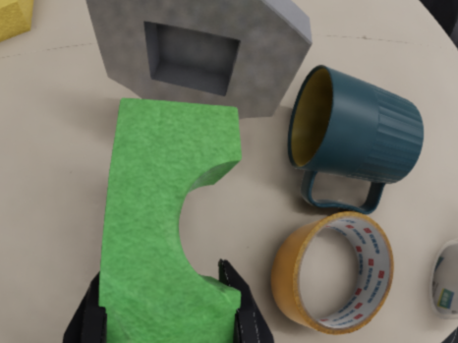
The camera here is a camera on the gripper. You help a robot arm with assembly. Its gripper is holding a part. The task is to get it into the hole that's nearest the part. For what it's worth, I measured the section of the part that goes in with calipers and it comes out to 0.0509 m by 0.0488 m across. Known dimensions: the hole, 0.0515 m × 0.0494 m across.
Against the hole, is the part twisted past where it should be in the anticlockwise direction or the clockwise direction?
clockwise
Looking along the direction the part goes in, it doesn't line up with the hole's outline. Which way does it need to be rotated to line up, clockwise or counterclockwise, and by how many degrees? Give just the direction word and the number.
counterclockwise 5
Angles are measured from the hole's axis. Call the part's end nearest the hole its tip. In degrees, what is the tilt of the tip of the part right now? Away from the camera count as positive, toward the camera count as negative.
-2°
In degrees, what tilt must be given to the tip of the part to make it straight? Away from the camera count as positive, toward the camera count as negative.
+2°
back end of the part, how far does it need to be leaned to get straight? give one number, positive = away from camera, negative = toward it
-2°
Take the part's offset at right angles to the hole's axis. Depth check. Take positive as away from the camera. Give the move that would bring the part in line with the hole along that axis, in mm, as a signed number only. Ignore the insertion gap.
-3
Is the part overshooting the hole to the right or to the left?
right
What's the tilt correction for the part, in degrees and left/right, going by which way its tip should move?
14° right
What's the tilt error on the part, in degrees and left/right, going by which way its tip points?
14° left
